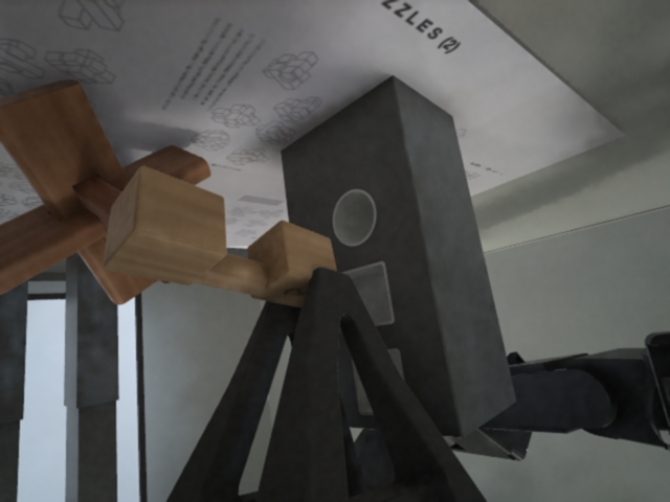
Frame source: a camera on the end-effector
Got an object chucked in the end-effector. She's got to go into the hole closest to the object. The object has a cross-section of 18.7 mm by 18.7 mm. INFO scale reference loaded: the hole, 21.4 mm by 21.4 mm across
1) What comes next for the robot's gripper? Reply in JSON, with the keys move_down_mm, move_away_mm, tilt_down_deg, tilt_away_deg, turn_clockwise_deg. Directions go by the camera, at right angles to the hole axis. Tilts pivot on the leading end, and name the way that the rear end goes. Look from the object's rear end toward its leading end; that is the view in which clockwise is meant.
{"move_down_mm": 8.5, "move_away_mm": 1.1, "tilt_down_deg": 11, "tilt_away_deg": -1, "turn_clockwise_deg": 15}
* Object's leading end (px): (317, 273)
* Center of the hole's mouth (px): (365, 296)
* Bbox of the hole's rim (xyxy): [341, 263, 392, 326]
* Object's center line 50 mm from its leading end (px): (172, 231)
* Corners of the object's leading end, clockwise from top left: (295, 262), (331, 237), (342, 286), (303, 309)
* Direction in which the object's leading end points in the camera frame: [0.69, 0.25, 0.68]
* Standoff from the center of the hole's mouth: 27.1 mm
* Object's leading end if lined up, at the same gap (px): (315, 298)
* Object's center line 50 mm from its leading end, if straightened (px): (168, 270)
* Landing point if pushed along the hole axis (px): (367, 274)
